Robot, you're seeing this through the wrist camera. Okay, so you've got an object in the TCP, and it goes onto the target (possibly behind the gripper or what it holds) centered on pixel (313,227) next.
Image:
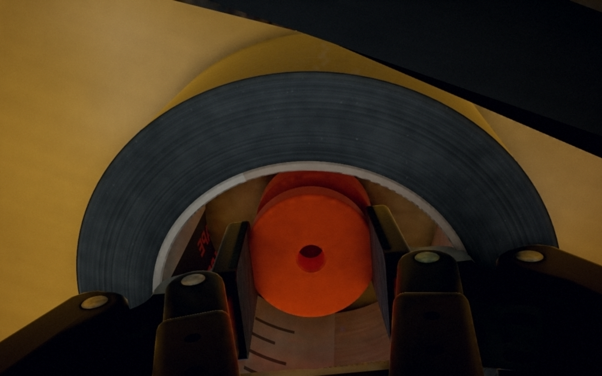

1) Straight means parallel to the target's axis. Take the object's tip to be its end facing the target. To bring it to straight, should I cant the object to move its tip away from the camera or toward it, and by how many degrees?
Tip toward the camera, 11°
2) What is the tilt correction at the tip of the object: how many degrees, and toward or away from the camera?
11° toward the camera
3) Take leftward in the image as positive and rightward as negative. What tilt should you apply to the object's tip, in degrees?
-3°
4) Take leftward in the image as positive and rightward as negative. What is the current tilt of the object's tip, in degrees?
3°
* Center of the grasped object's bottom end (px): (310, 245)
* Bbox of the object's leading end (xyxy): [248, 185, 372, 302]
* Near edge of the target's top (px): (319, 173)
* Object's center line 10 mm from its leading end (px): (311, 258)
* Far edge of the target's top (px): (308, 276)
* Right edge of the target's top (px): (372, 233)
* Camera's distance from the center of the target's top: 16.9 cm
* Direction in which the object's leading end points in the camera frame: [-0.01, -0.25, 0.97]
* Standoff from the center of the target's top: 10.5 mm
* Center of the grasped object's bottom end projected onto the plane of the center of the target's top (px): (312, 228)
